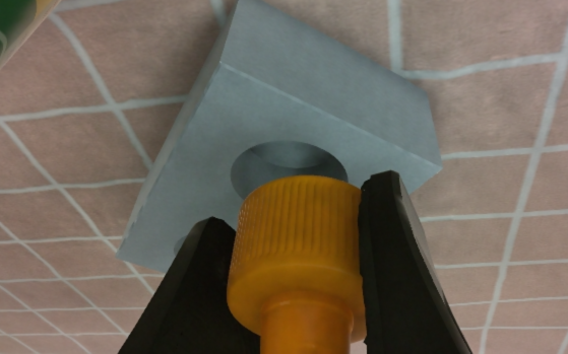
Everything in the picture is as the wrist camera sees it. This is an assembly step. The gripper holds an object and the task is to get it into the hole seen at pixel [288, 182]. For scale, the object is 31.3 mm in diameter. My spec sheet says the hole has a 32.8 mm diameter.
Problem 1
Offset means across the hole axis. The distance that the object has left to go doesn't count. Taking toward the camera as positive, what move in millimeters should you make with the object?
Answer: -16.4 mm
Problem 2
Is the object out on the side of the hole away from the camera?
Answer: No
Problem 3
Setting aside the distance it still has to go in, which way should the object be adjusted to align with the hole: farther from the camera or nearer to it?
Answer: Farther
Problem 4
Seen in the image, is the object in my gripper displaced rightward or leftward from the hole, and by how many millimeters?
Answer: Rightward, 6.1 mm
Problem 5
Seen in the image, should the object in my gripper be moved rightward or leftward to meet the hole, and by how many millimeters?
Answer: Leftward, 6.1 mm
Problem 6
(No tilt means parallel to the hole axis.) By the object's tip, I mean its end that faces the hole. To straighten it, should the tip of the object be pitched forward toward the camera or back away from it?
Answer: The tip should be pitched forward toward the camera.
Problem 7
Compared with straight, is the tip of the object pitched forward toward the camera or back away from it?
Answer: The tip is pitched back away from the camera.
